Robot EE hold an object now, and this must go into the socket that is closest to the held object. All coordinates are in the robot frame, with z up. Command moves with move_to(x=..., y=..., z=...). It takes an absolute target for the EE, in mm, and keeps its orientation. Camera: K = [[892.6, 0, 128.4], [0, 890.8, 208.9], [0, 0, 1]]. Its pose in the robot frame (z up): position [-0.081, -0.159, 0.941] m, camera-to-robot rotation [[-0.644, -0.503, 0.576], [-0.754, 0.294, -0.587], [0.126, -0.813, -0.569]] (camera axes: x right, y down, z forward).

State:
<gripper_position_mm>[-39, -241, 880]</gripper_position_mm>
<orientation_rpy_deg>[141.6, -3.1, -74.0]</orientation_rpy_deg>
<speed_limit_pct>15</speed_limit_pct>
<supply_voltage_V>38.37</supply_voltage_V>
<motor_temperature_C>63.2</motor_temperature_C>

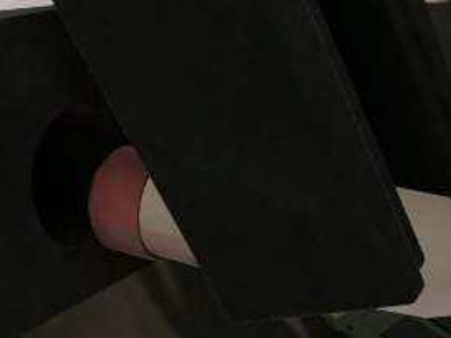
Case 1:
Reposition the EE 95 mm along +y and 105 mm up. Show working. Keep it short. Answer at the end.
Now at [-39, -241, 880]
Move by [0, 95, 105]
x: -39 + 0 = -39
y: -241 + 95 = -146
z: 880 + 105 = 985
Final answer: move_to(x=-39, y=-146, z=985)

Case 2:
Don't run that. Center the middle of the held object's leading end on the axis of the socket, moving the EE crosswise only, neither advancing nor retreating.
move_to(x=-38, y=-236, z=884)

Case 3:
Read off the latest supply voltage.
38.37 V
